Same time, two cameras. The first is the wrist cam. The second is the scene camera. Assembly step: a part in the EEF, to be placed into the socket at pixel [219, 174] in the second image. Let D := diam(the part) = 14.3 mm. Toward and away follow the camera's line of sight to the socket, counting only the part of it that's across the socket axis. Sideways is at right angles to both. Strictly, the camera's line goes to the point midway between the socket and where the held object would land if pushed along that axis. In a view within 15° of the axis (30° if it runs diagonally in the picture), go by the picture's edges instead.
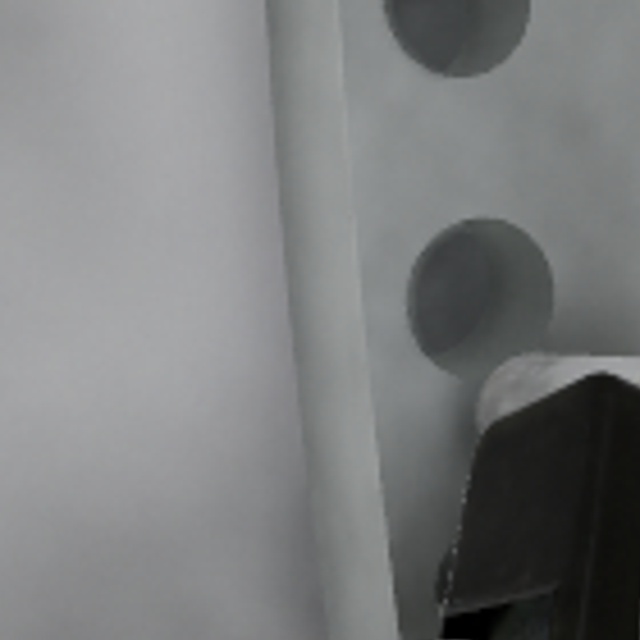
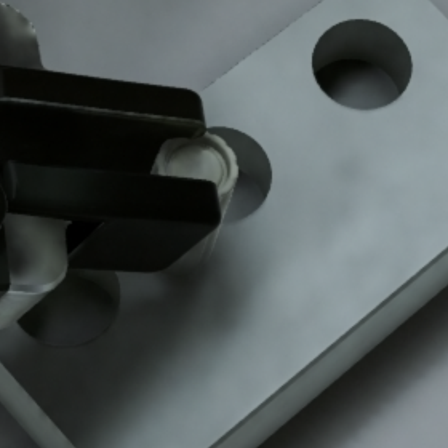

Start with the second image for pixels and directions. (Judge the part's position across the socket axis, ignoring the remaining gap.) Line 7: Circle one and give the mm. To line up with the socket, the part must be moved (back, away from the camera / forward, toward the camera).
Back, away from the camera, 13.1 mm
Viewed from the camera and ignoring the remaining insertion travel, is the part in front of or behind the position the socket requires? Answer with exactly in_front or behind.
in_front
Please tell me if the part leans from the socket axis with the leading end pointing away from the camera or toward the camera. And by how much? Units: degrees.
5° toward
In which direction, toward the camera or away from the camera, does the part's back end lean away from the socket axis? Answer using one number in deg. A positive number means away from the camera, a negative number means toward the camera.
5
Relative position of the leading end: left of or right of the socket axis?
left
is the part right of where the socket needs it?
no
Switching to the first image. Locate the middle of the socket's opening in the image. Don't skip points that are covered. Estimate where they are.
x=482, y=298
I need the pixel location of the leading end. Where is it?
x=531, y=415
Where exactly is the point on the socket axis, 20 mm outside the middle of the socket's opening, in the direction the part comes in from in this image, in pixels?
x=572, y=319
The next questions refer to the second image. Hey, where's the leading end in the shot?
x=172, y=237
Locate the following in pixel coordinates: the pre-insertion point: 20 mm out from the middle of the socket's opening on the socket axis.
x=224, y=128
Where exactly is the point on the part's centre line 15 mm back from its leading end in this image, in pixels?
x=185, y=200
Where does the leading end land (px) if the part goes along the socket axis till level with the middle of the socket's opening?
x=172, y=240
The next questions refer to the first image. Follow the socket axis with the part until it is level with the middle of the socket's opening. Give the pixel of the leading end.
x=526, y=413
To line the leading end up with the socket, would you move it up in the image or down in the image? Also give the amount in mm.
11.0 mm up
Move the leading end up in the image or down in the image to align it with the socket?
up
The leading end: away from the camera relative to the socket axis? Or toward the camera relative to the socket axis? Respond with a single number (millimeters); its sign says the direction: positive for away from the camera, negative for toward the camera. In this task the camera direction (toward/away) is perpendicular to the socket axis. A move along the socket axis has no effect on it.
9.9
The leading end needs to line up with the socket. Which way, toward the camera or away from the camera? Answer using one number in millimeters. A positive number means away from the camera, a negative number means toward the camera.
-9.9
